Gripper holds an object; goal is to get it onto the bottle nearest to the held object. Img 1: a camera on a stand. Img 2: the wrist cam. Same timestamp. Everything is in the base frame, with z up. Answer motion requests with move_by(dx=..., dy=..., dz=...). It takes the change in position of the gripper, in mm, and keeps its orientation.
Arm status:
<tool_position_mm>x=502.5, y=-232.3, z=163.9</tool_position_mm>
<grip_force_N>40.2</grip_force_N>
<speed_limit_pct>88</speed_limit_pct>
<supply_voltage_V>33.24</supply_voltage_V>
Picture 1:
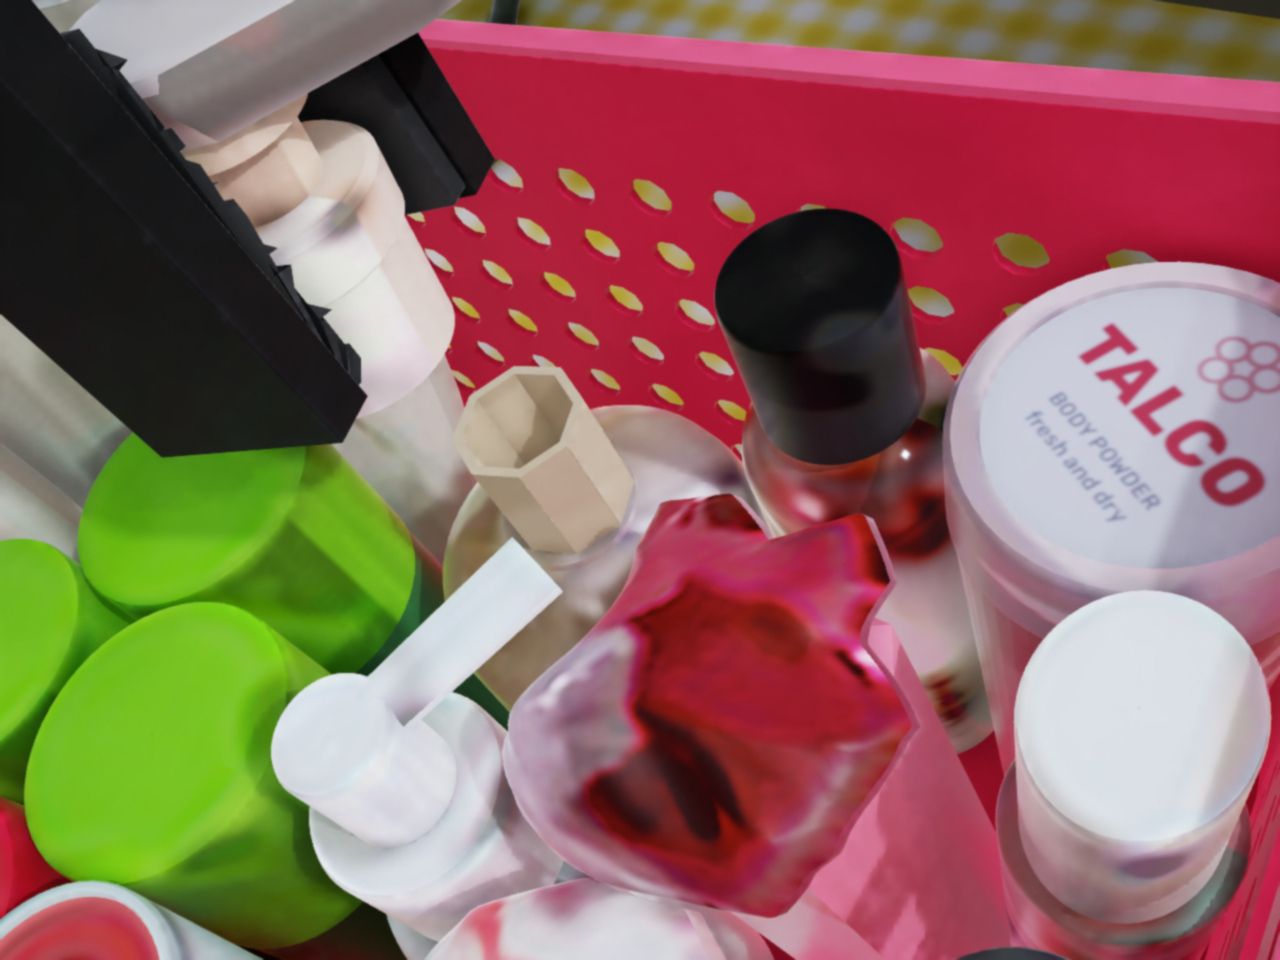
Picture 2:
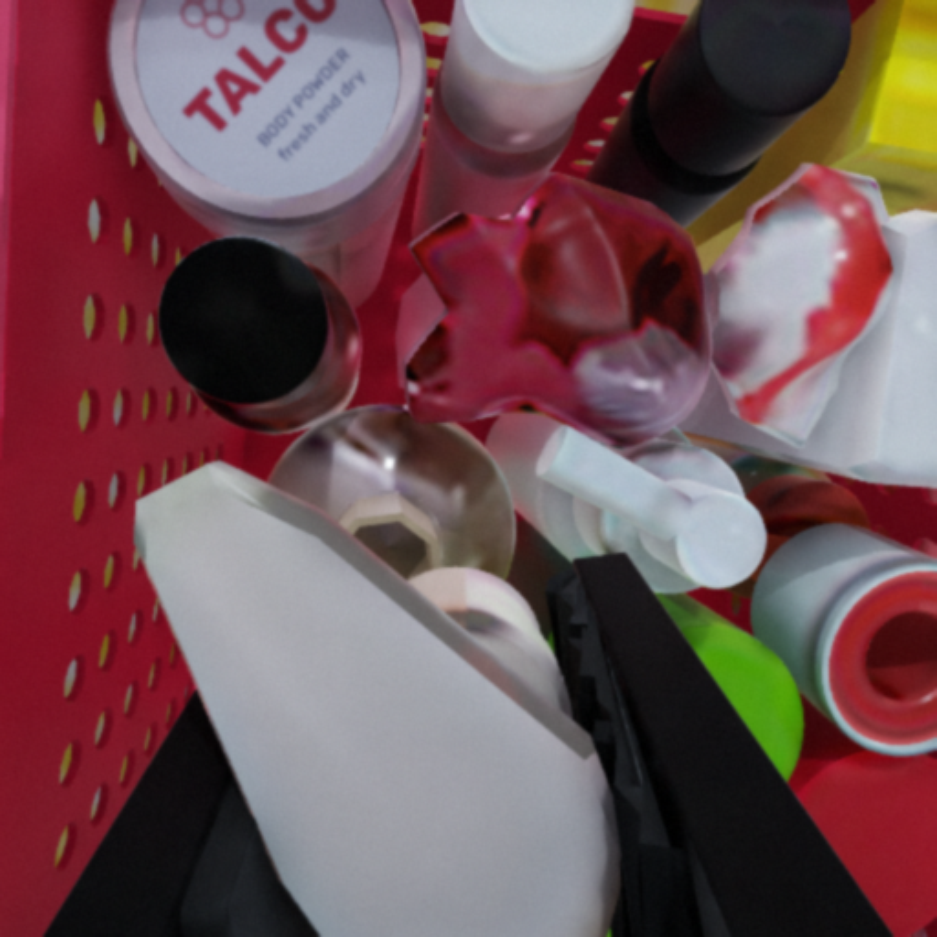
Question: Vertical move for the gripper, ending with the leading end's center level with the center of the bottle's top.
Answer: move_by(dx=0.0, dy=0.0, dz=-27.2)

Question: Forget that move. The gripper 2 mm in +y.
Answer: move_by(dx=0.0, dy=2.0, dz=0.0)
